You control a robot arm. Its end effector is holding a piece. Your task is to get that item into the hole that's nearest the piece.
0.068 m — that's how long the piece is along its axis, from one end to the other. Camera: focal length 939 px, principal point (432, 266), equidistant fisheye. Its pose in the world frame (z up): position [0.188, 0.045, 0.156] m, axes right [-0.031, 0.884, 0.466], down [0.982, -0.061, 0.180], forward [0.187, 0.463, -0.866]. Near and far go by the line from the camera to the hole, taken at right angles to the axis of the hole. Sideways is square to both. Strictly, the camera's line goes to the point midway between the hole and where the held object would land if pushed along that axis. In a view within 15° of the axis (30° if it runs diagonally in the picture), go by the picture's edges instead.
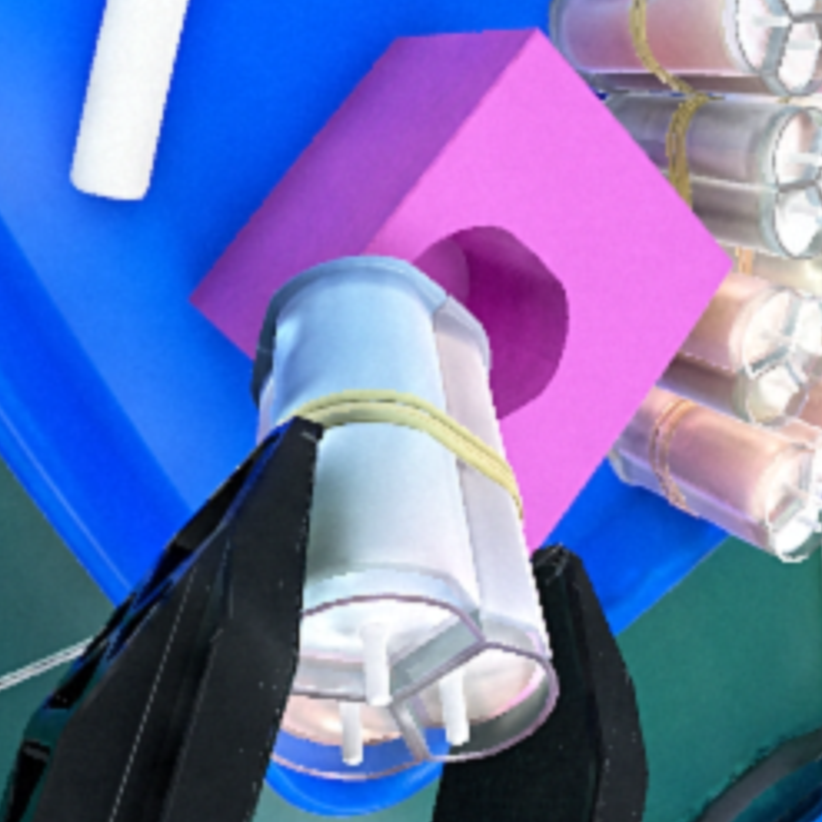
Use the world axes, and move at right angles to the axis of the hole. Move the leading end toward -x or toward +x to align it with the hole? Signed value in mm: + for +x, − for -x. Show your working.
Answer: Move toward the bottom of the picture ≈ -13.3 mm, along [0.86, -0.52, 0.00]
Move further from the camera ≈ 22.4 mm, along [0.52, 0.86, 0.00]
x: -13.3 × 0.86 + 22.4 × 0.52 = 0.2 mm
=> 0.2
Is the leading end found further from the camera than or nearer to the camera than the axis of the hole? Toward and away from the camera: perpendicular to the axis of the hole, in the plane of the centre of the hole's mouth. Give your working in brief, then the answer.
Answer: Leading end at (367, 363), hole at (479, 334)
Gap along the axis ≈ 9.4 mm
Pushed straight in, it lands at (344, 348)
Its miss has a component of 111.9 px nearer to the camera
Scale that way ≈ 4.99 px/mm
Offset = 111.9 / 4.99 = 22.4 mm
=> nearer
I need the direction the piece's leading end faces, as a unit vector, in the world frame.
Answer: [-0.30, 0.35, -0.89]
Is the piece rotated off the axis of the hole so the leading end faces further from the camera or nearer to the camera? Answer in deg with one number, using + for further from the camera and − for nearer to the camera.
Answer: 9
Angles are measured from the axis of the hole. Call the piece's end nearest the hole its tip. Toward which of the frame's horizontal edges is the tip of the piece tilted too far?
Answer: Toward the top edge
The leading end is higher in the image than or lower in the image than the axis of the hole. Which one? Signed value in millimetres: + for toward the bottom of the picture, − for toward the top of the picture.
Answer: 13.3
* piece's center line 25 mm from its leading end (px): (374, 466)
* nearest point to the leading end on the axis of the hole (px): (507, 348)
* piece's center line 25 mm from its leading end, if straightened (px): (442, 413)
